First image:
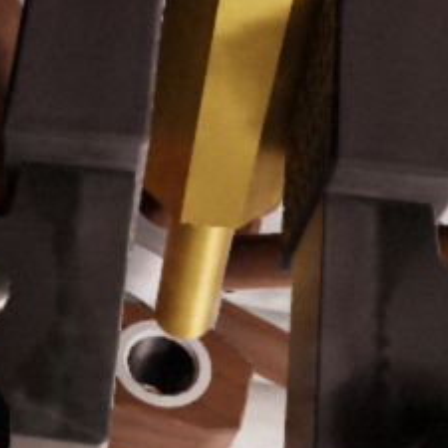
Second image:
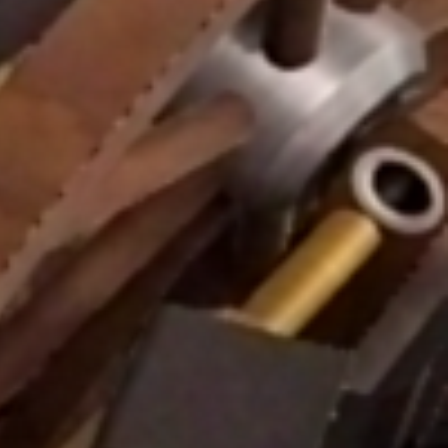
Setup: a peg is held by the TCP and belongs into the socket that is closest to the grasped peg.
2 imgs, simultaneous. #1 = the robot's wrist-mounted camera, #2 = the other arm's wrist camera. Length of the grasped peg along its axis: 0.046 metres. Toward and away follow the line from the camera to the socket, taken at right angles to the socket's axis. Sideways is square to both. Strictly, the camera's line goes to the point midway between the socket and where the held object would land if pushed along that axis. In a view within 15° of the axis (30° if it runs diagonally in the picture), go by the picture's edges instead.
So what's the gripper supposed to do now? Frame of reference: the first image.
Tilt the peg's back end 6° right and 6° to the far side, pivoting on its leading end. Then guide it straight in.
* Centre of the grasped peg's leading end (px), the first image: (183, 319)
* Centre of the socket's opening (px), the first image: (162, 363)
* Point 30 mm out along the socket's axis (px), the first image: (254, 132)
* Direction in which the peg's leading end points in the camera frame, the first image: [-0.13, 0.64, 0.76]
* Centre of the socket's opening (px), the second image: (398, 190)
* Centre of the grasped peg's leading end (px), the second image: (358, 224)
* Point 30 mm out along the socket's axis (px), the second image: (208, 336)
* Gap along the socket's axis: 7.2 mm
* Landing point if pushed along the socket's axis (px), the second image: (402, 190)
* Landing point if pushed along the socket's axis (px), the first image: (163, 367)
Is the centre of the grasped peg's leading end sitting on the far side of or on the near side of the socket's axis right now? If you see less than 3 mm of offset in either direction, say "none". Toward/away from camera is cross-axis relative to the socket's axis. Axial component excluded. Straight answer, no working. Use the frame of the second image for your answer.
none
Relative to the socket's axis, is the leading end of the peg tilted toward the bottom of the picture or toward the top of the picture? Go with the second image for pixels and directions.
Up
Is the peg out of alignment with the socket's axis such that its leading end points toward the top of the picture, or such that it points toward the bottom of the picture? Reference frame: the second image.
Up
